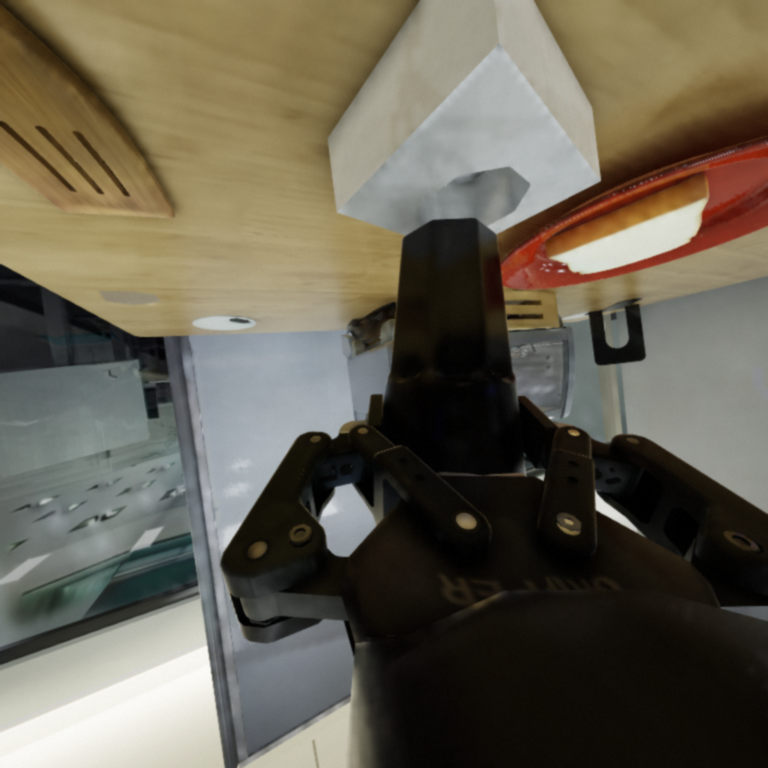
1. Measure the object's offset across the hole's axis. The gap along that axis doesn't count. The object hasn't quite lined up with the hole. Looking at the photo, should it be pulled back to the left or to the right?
It should be pulled back to the right.

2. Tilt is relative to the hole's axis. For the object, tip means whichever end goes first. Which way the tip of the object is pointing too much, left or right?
It points too much to the right.

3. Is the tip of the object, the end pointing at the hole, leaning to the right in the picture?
Yes

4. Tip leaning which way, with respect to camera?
Away from the camera.

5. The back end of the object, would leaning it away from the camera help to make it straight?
Yes

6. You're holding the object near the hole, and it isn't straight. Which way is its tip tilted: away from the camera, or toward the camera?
away
